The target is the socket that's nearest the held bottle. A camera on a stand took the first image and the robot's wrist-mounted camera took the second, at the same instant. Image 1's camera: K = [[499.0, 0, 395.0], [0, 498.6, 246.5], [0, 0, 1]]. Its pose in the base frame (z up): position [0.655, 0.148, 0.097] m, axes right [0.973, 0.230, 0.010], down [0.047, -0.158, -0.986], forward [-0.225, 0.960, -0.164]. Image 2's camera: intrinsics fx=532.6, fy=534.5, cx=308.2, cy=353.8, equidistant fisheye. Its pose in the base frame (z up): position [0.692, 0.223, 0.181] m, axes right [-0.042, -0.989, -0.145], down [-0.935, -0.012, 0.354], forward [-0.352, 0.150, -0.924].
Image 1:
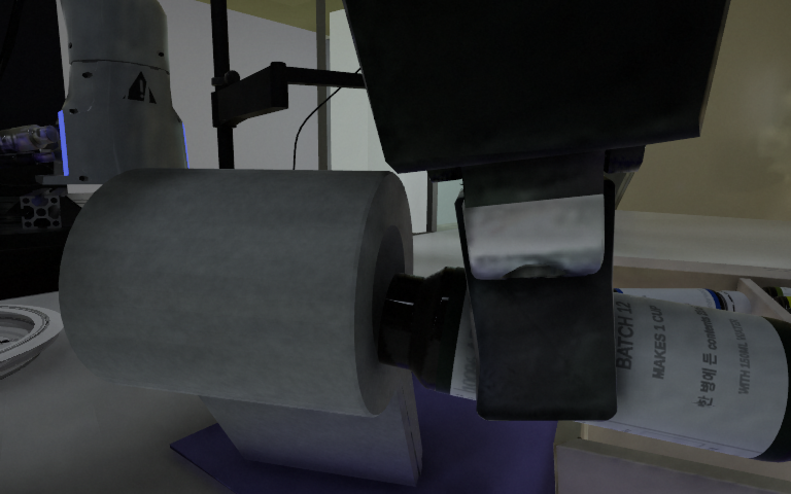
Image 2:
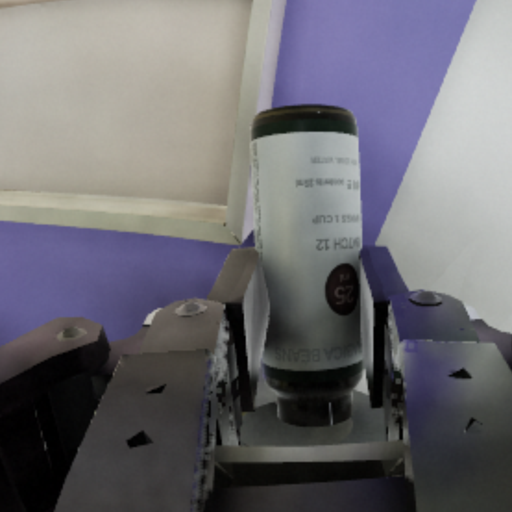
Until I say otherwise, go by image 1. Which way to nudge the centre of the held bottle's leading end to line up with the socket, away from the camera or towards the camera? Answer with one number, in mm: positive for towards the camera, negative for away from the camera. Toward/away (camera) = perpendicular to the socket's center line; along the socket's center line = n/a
-3
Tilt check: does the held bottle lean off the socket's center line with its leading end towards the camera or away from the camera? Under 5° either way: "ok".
ok
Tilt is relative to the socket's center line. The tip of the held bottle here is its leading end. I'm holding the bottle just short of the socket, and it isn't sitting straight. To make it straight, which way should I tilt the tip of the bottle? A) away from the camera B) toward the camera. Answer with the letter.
A
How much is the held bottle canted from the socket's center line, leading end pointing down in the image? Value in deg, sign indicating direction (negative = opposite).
-6
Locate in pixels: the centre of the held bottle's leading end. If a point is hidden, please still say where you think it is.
x=390, y=317
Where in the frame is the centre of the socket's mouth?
x=390, y=292
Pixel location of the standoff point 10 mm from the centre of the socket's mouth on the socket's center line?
x=438, y=295
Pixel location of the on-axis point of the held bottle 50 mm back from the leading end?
x=660, y=368
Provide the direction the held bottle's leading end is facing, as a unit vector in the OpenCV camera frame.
[-0.97, -0.15, 0.19]
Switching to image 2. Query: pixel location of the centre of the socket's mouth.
x=294, y=424
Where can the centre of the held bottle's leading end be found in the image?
x=315, y=413
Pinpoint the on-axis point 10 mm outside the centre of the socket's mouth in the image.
x=291, y=385
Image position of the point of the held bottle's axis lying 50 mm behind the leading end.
x=306, y=201
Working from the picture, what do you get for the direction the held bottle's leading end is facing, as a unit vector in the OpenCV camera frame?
[0.04, 0.97, 0.25]
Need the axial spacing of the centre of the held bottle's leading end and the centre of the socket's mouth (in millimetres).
1 mm
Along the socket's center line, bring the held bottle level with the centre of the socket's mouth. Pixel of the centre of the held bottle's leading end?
x=315, y=417
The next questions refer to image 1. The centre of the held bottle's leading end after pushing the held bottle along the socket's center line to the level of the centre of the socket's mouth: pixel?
x=384, y=317
